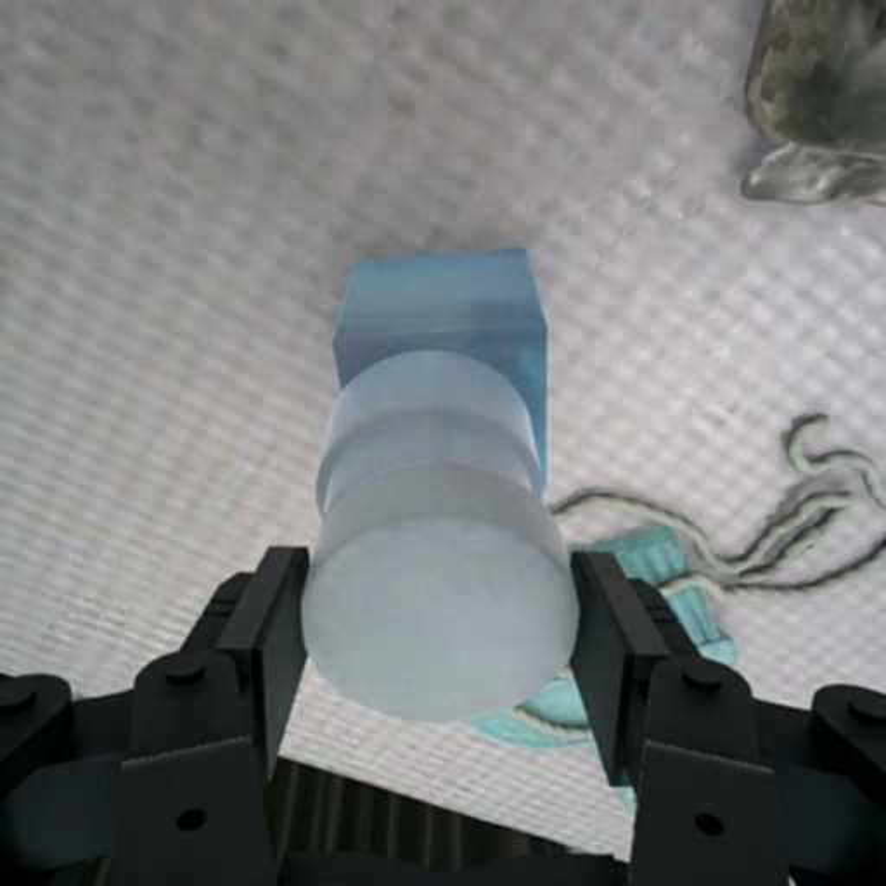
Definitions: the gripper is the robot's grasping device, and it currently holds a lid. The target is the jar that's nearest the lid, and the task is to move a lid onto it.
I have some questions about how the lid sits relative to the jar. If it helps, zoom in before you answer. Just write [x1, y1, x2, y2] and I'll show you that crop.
[220, 210, 720, 710]
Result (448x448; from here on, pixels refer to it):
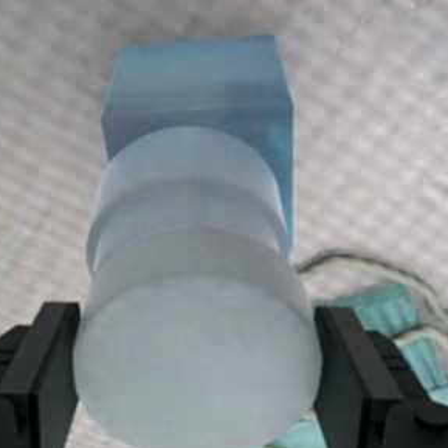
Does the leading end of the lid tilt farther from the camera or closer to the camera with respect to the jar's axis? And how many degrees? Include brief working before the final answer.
Leading end at (197, 319)
10 mm back along its center line: (197, 350)
If it were straight, that would be at (197, 353)
The difference has a component of 3.0 px closer to the camera
At about 3.23 px/mm, that's 3.0 / 3.23 = 0.9 mm
Its rear end leans asin(0.9 / 10) = 5° that way, so its leading end points farther from the camera
=> farther, 5°
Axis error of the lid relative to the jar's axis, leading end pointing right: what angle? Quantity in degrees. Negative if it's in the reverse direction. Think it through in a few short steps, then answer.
Leading end at (197, 319)
10 mm back along its center line: (197, 350)
If it were straight, that would be at (197, 353)
The difference has a component of 0.8 px left
At about 4.73 px/mm, that's 0.8 / 4.73 = 0.2 mm
Its rear end leans asin(0.2 / 10) = 1° that way, so its leading end points right
=> 1
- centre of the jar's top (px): (188, 306)
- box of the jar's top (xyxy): [89, 228, 285, 371]
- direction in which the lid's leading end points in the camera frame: [0.00, -0.50, 0.86]
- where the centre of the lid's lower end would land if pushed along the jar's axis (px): (197, 309)
